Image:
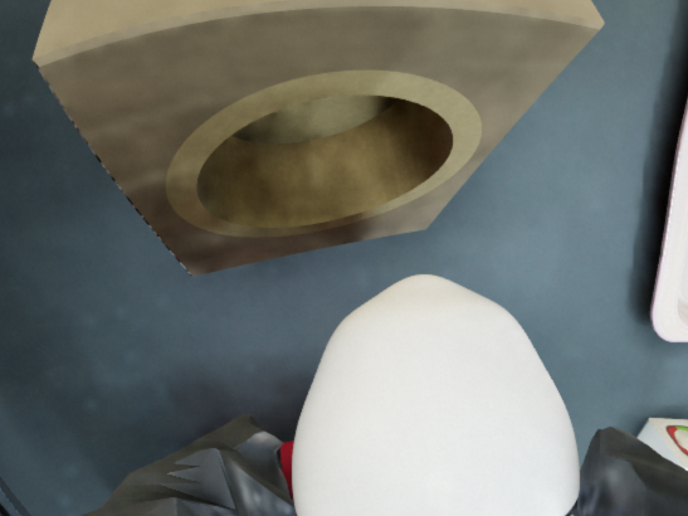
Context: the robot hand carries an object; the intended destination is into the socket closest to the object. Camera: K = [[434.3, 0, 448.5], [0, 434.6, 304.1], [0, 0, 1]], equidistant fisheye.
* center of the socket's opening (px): (327, 175)
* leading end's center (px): (421, 275)
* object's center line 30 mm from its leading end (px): (437, 490)
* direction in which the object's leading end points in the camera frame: [-0.07, -0.99, 0.10]
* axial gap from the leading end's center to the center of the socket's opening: 19.3 mm
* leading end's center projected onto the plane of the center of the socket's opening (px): (388, 152)
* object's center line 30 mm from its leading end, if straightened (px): (480, 483)
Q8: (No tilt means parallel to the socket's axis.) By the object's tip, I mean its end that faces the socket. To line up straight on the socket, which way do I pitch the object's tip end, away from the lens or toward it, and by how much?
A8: Away from the lens, 1.7°
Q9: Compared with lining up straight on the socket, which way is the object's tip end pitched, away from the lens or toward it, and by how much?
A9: Toward the lens, 1.7°
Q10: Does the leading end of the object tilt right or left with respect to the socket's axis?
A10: right
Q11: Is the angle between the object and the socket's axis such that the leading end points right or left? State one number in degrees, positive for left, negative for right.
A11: -11.4
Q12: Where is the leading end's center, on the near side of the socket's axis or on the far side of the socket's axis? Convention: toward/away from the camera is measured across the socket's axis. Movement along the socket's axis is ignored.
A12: near side
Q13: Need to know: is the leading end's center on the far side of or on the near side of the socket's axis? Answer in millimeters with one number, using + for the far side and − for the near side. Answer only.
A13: -2.5
